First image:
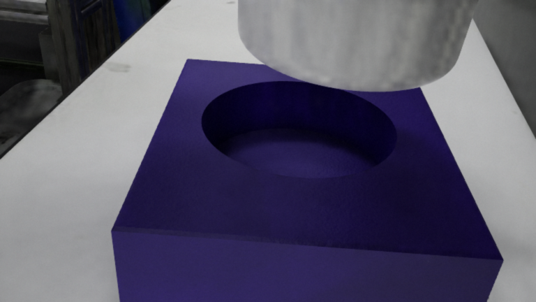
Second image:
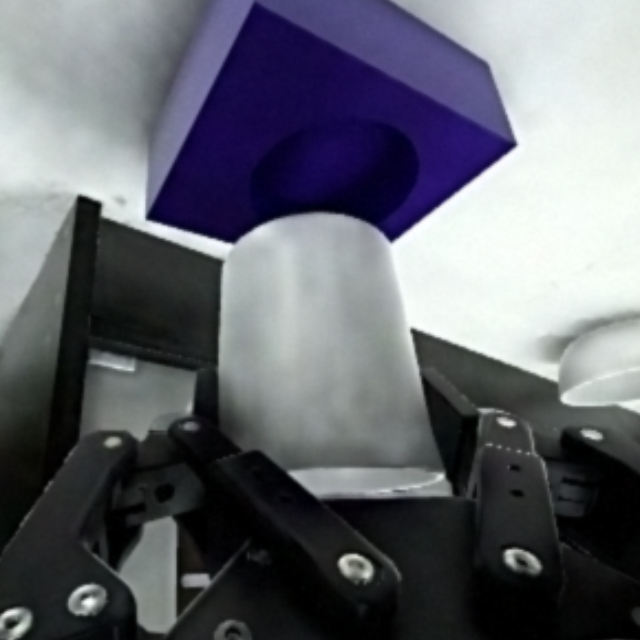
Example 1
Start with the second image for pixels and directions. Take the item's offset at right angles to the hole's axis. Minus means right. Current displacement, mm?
13.3 mm

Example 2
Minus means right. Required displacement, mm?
-13.3 mm

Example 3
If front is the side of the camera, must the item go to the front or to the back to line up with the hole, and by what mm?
To the front, 2.2 mm.

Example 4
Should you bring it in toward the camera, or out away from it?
In toward the camera

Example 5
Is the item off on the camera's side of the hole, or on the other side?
the other side
